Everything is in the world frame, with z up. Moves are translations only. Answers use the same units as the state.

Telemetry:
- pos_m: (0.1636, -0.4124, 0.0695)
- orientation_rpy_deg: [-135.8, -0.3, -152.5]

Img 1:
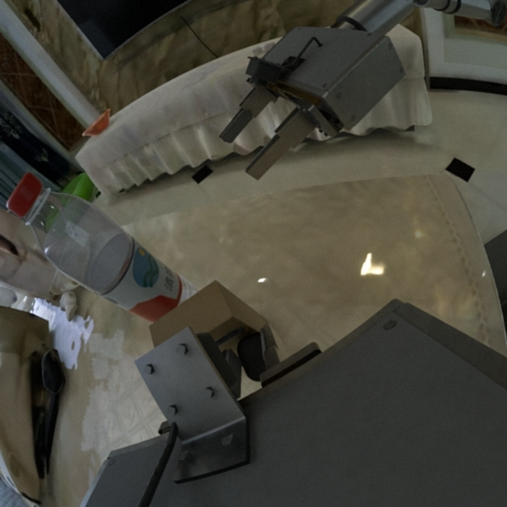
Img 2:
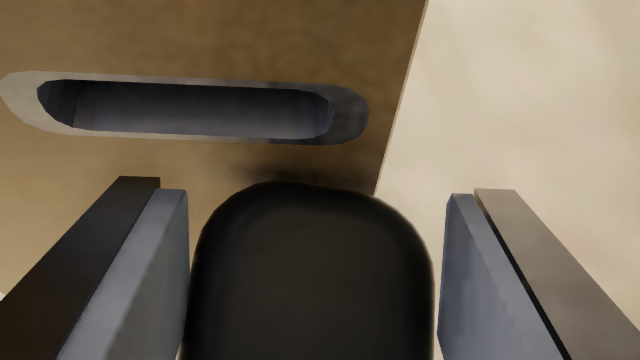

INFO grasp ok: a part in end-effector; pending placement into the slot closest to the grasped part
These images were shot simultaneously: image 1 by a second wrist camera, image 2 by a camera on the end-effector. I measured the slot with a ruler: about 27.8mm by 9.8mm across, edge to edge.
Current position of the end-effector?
(0.1636, -0.4124, 0.0695)
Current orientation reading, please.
[-135.8, -0.3, -152.5]
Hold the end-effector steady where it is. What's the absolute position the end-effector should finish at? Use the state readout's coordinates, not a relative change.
(0.1636, -0.4124, 0.0695)
